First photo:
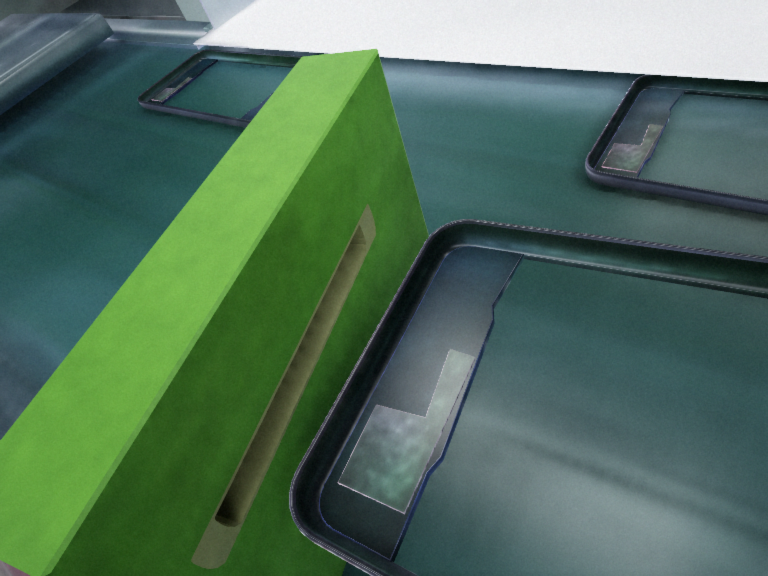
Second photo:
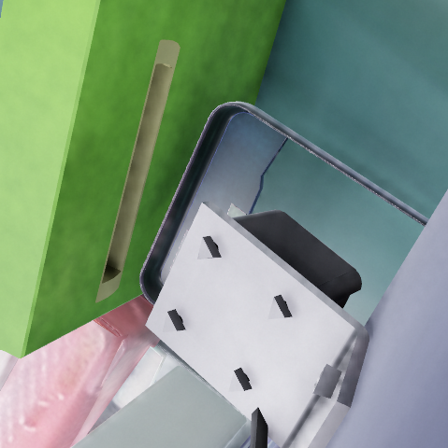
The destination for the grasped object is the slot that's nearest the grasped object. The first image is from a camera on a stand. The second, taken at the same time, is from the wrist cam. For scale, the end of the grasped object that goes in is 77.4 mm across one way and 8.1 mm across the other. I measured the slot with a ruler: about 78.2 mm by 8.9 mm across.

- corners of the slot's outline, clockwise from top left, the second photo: (155, 63), (174, 63), (120, 275), (101, 284)
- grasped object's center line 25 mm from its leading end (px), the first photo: (480, 381)
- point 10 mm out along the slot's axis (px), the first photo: (344, 360)
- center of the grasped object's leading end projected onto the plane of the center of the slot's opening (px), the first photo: (306, 339)
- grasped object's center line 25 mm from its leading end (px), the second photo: (245, 237)
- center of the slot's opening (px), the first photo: (307, 354)
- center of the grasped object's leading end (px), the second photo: (179, 194)
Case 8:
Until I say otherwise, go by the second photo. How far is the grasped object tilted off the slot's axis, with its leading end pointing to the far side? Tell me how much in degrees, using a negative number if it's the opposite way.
-2
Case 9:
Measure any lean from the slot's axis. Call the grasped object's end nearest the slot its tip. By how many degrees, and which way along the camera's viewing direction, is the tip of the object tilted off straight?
2° toward the camera
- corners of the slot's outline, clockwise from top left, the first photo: (359, 224), (368, 246), (236, 532), (213, 519)
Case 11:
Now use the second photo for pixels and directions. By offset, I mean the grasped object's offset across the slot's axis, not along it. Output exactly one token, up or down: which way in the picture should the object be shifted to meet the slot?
down
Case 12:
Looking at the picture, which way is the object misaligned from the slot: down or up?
Up
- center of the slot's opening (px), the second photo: (136, 177)
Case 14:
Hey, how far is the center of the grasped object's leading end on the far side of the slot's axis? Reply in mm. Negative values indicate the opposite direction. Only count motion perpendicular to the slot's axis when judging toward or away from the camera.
-4
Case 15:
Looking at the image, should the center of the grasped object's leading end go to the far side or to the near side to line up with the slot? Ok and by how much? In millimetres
4 mm to the far side
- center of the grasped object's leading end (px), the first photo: (373, 349)
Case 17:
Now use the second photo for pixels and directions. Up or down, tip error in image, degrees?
Up 8°
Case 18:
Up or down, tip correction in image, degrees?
Down 8°
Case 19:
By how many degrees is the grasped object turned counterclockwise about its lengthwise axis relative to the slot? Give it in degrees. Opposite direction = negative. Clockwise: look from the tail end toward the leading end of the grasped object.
1
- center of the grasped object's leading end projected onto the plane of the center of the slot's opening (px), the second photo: (131, 172)
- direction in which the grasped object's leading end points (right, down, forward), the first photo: [-0.85, -0.19, 0.50]
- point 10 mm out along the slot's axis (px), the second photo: (164, 190)
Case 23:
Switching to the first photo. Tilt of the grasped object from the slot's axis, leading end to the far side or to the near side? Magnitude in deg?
5° to the far side
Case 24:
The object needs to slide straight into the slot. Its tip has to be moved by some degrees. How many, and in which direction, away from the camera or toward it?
5 degrees, toward the camera.
